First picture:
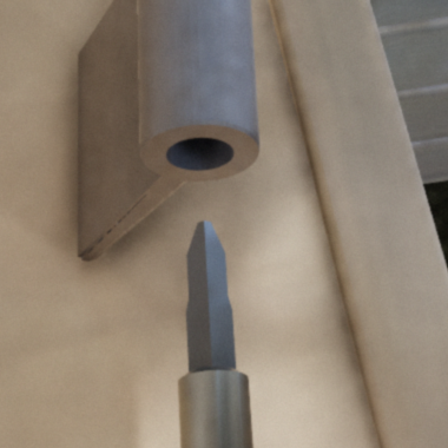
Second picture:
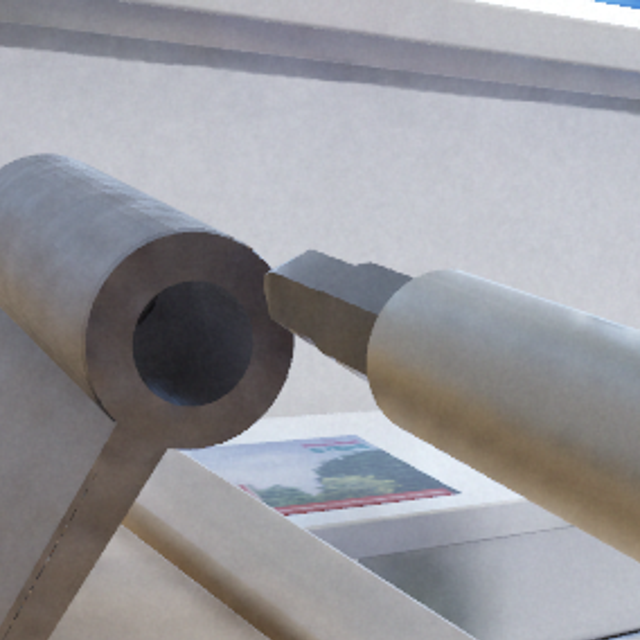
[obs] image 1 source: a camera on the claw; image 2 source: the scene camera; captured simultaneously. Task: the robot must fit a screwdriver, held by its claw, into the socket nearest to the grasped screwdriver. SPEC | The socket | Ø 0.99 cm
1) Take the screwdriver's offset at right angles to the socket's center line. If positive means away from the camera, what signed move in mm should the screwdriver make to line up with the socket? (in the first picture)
+8 mm
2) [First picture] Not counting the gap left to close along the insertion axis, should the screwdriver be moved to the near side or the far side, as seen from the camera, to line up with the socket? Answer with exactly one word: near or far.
far
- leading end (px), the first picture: (204, 223)
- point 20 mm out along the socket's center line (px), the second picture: (296, 419)
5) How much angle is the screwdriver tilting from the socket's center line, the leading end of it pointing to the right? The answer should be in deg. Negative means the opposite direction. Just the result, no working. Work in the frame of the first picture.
-0.8
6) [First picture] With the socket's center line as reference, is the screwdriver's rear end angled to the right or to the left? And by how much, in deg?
0.8° right
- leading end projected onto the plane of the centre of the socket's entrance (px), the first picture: (200, 127)
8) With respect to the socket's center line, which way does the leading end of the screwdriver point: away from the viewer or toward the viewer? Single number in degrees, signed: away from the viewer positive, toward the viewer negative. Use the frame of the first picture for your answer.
1.6
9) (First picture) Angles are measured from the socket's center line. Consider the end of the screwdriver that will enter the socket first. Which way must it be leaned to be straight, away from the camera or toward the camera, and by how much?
Toward the camera, 1.6°
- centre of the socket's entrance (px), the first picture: (200, 154)
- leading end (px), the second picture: (276, 281)
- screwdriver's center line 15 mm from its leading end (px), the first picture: (210, 330)
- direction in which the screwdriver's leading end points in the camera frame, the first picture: [-0.05, -0.95, 0.32]
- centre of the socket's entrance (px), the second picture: (194, 345)
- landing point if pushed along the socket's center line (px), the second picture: (202, 242)
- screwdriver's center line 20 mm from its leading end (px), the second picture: (424, 347)
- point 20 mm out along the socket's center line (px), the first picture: (205, 283)
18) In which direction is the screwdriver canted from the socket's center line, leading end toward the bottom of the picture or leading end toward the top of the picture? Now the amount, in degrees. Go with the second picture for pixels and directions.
1.5° down
